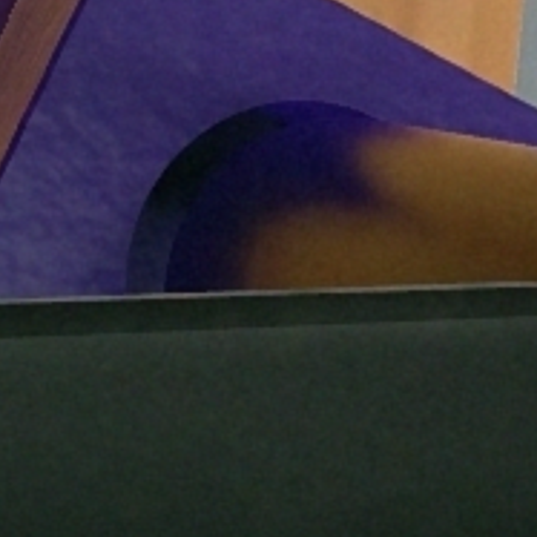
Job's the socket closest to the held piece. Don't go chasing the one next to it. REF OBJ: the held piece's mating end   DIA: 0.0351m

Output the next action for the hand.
Tilt the held piece's tail end 4.0° toward the top of the picture, pivoting on its leading end. Move the held piece 3 mm to the far side. Then push it straight in.
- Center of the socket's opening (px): (302, 281)
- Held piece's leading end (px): (334, 292)
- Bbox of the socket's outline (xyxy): [125, 100, 469, 462]
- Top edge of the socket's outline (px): (334, 103)
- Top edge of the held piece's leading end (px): (369, 118)
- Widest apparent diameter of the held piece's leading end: 355 px
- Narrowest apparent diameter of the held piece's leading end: 332 px
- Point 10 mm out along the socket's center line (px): (333, 287)
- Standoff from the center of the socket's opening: 18 mm
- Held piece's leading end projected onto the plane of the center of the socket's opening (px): (277, 282)
